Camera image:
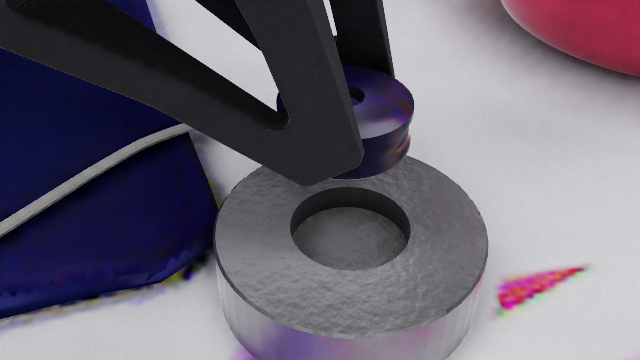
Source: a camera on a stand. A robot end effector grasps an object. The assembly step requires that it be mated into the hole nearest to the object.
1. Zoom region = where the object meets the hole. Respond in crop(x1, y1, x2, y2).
crop(160, 0, 470, 310)
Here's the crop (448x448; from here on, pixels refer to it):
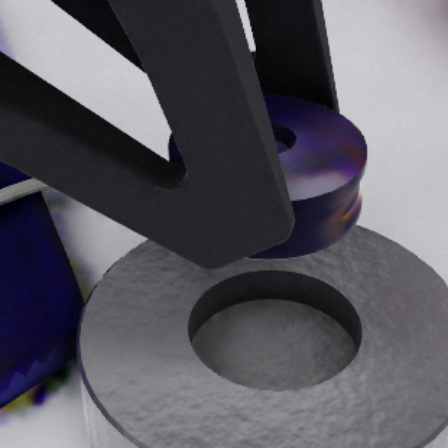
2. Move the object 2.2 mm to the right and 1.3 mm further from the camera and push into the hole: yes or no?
Yes. It's already straight, so go ahead.
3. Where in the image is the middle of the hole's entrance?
x=274, y=326
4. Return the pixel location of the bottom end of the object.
x=265, y=205
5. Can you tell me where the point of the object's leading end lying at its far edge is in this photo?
x=268, y=154
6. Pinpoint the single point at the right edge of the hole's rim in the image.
x=362, y=330
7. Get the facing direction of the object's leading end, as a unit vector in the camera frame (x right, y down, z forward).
[-0.01, 0.78, 0.62]
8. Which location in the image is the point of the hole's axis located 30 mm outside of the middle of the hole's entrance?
x=282, y=175
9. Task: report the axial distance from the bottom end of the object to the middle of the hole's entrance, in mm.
25.5 mm
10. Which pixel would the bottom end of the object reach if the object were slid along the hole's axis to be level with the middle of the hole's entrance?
x=260, y=331
